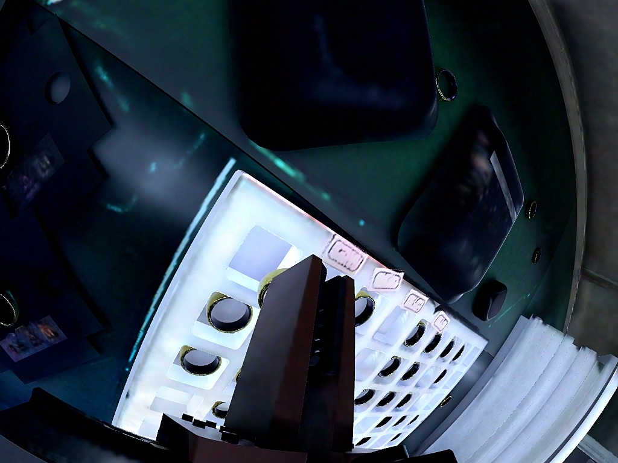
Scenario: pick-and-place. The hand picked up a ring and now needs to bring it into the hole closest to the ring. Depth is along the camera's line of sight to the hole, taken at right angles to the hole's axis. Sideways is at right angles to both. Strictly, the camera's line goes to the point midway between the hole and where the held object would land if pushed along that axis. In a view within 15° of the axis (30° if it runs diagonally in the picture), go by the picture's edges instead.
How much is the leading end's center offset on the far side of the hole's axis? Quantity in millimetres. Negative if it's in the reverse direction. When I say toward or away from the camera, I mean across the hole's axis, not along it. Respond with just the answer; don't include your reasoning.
11.3
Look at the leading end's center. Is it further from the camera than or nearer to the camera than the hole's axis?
further
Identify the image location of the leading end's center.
(283, 290)
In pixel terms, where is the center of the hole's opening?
(264, 263)
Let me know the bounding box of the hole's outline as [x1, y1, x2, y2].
[222, 223, 304, 298]
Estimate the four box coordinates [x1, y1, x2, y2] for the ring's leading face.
[257, 267, 309, 310]
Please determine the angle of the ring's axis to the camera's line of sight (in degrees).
37°
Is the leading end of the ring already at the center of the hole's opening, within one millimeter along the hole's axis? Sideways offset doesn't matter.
no
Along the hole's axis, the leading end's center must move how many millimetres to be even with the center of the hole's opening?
9.1 mm
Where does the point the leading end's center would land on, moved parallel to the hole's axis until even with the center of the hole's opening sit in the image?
(277, 280)
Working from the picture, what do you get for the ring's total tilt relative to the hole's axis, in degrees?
10°
